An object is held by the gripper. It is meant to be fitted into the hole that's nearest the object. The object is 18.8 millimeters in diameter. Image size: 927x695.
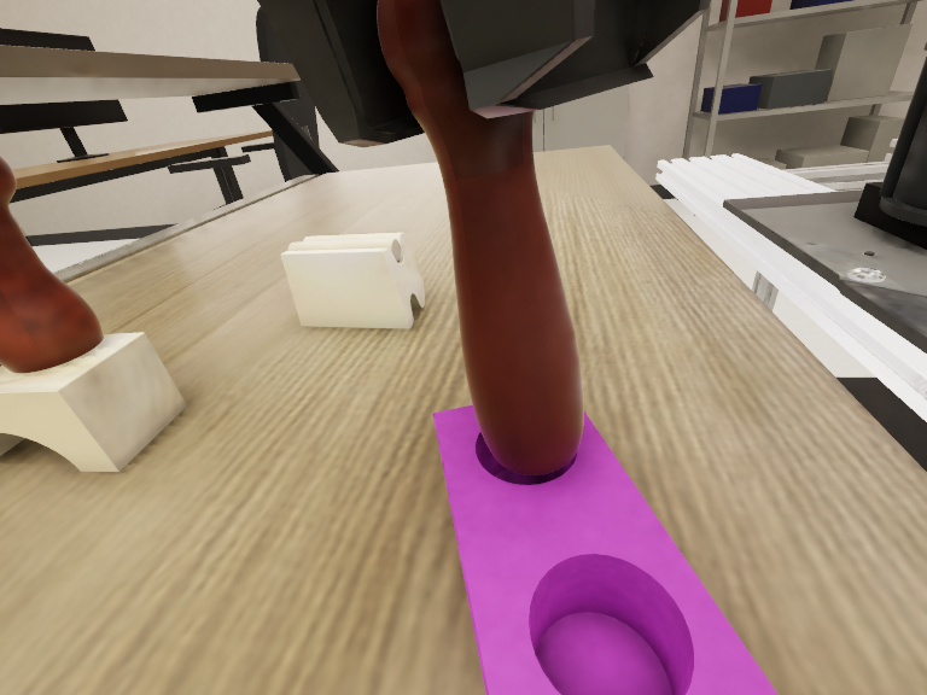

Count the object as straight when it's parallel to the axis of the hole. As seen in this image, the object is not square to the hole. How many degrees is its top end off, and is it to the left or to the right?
6 degrees, to the left

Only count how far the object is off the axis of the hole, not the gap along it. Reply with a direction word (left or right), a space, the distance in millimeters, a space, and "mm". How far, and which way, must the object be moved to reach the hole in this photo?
left 1.7 mm

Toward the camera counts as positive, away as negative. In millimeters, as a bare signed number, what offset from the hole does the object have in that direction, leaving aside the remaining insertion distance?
1.5

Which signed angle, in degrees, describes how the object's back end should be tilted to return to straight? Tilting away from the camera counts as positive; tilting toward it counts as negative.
+2°
